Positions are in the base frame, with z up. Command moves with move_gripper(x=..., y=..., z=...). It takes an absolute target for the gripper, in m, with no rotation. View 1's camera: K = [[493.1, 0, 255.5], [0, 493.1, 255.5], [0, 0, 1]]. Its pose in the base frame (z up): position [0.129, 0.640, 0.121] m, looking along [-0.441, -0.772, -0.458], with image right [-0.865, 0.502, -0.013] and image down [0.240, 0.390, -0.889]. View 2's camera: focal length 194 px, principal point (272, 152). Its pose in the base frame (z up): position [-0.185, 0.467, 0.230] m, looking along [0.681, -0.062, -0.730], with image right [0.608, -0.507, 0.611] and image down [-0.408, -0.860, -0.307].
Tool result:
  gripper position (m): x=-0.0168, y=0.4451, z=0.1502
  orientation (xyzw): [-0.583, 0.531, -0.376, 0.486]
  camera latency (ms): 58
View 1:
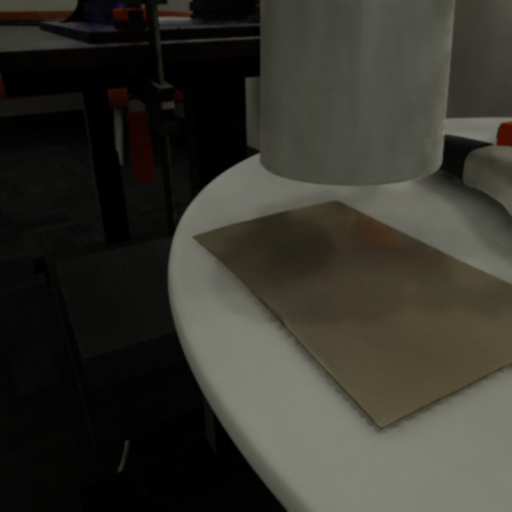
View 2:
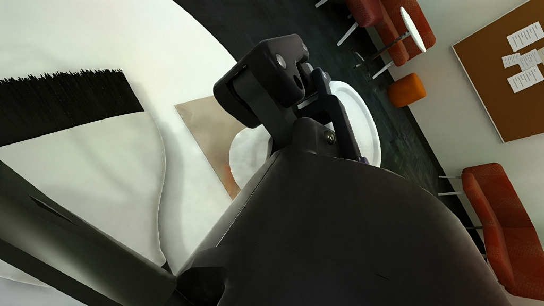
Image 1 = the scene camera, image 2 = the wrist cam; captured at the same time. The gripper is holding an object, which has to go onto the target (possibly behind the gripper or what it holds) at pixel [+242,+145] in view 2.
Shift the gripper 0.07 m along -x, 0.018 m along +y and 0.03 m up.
move_gripper(x=-0.0868, y=0.4631, z=0.1802)
